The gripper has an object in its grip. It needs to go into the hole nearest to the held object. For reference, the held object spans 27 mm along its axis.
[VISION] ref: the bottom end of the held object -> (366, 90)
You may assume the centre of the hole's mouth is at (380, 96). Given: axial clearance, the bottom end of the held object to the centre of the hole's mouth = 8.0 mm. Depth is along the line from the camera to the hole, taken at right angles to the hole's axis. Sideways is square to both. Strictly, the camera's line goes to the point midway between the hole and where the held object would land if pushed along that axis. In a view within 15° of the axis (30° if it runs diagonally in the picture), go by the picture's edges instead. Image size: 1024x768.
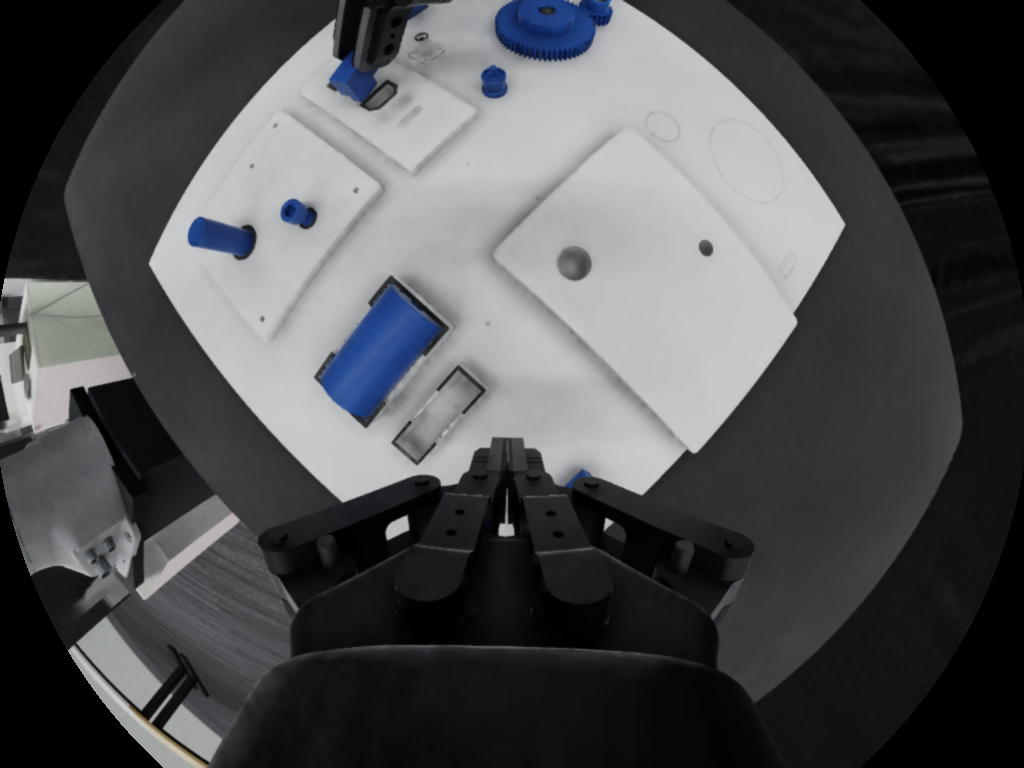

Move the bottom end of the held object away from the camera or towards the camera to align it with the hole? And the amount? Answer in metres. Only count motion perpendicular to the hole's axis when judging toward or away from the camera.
0.0035 m towards
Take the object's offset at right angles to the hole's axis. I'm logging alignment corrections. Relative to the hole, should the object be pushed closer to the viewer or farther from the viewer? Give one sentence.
It should be pushed closer to the viewer.
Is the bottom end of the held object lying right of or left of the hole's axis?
Left
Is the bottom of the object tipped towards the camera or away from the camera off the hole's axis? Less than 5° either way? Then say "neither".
neither
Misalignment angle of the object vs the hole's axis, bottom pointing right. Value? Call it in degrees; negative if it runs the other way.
2
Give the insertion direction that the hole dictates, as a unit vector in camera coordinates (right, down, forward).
[0.00, -0.16, 0.99]
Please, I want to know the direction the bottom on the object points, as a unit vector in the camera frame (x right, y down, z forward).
[0.01, -0.20, 0.98]
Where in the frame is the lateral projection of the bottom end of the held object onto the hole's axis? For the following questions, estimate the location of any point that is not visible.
(376, 89)
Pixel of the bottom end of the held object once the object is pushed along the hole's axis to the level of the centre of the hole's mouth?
(370, 97)
